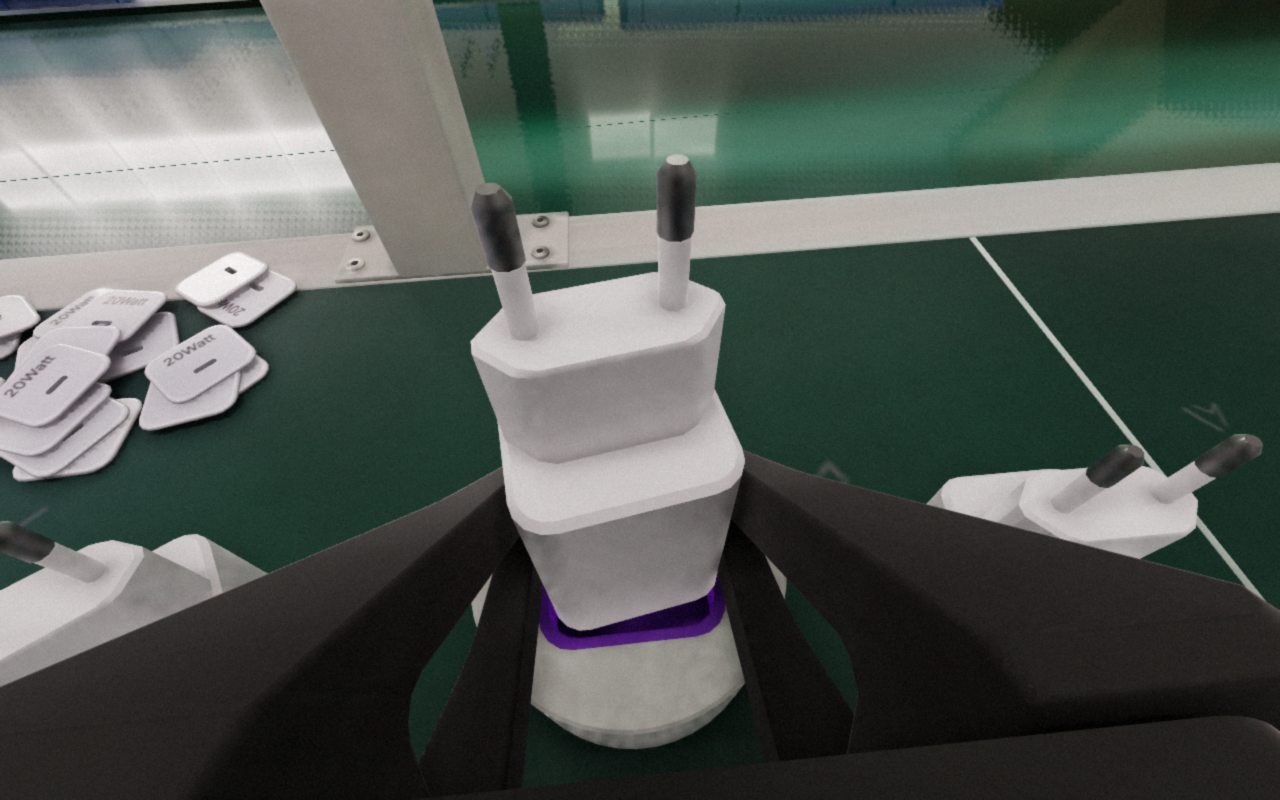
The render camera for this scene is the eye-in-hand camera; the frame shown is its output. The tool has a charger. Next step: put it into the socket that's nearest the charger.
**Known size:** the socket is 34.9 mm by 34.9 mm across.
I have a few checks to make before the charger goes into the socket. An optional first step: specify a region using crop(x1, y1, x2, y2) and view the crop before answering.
crop(260, 70, 960, 770)
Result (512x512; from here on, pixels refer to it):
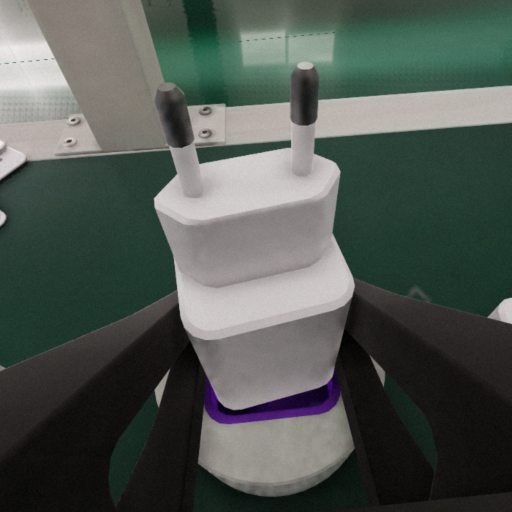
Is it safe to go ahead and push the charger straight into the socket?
Not yet. Twist the charger 9° clockwise, as seen from its rear end. Then guide it straight in.
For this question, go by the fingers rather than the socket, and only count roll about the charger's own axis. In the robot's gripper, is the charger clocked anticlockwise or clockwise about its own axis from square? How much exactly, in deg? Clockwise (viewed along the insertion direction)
10° anticlockwise
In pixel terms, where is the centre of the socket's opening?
(268, 350)
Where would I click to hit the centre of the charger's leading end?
(266, 342)
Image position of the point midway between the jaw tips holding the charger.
(265, 296)
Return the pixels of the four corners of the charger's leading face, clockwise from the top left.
(202, 307), (304, 283), (340, 382), (219, 416)
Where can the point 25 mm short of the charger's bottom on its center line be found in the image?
(261, 298)
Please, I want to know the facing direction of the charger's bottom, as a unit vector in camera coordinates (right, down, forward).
[0.02, 0.63, 0.78]
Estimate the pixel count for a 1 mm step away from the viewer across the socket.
3.2
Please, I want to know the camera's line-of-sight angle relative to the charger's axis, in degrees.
24
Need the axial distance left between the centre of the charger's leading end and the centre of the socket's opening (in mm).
7
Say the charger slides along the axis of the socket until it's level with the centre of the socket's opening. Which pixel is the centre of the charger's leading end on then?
(267, 351)
